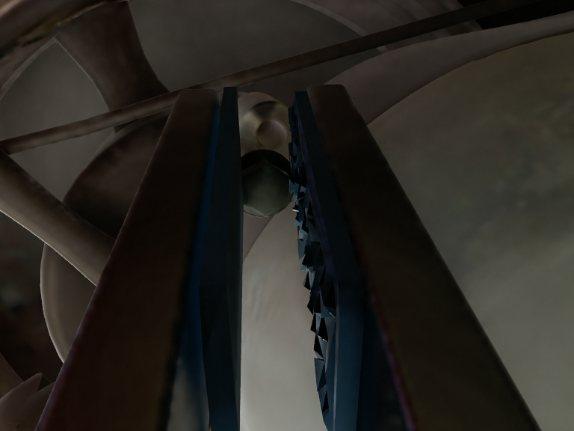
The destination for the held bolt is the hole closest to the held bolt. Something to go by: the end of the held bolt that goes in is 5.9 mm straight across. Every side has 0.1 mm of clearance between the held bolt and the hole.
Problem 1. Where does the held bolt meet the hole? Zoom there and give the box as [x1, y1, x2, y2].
[140, 50, 300, 210]
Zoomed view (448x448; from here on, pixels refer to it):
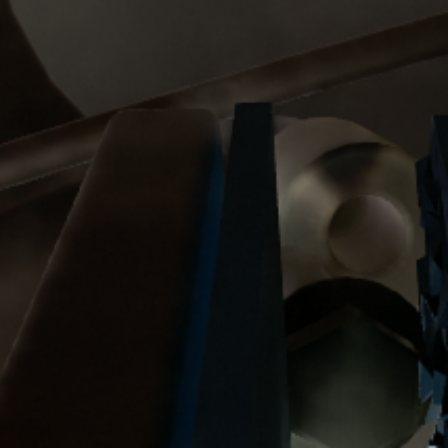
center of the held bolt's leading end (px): [287, 279]
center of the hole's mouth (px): [367, 235]
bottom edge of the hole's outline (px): [368, 274]
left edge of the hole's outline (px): [328, 236]
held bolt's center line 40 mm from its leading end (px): [355, 394]
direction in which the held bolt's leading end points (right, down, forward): [-0.17, -0.28, 0.95]
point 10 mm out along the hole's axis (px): [387, 254]
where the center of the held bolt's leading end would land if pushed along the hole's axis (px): [287, 279]
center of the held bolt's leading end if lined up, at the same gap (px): [368, 235]
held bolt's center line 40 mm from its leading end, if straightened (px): [357, 397]
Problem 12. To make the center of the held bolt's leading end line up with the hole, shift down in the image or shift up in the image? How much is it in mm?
up, 3.5 mm
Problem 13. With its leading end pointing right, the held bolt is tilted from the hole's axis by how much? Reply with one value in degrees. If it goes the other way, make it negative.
+0.2
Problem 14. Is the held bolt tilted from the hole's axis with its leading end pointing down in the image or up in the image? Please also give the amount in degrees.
down, 0.3°
